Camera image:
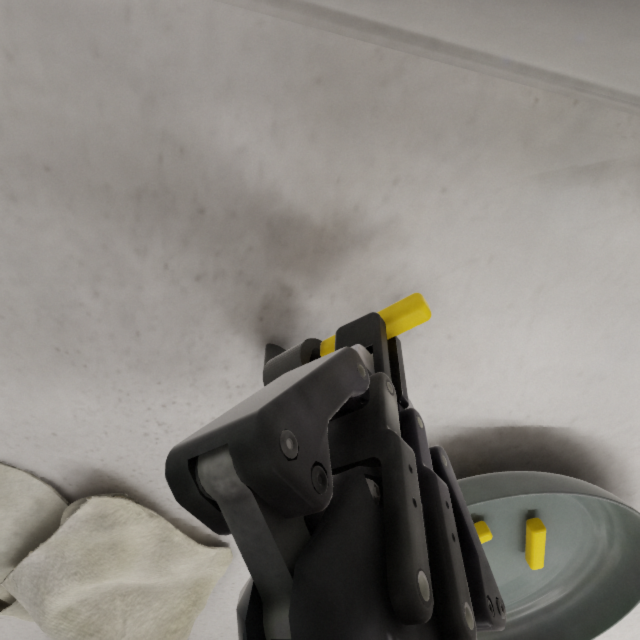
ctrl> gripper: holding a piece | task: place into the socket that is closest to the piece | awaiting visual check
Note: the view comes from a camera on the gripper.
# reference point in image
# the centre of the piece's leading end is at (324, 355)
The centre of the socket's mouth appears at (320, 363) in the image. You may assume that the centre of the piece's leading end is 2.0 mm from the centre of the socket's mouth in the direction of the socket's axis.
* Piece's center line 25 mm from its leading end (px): (370, 332)
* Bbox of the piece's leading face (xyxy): [317, 341, 330, 369]
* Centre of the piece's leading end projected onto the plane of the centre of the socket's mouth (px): (321, 357)
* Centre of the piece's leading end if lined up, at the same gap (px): (323, 362)
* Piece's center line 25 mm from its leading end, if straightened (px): (365, 334)
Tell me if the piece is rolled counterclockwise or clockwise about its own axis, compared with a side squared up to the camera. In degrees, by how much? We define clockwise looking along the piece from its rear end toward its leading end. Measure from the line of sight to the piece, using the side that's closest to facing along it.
Counterclockwise, 35 degrees
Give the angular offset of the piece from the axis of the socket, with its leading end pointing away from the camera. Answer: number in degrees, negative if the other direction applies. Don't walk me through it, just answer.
-14
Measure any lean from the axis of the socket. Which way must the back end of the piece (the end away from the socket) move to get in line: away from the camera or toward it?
Toward it
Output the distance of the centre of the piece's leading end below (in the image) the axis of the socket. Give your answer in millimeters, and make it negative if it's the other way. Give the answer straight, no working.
-2.6
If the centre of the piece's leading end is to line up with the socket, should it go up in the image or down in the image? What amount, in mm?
Down, 2.6 mm
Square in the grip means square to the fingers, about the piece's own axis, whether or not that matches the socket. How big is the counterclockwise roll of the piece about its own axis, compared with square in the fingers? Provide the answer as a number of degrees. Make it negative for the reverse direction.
-3
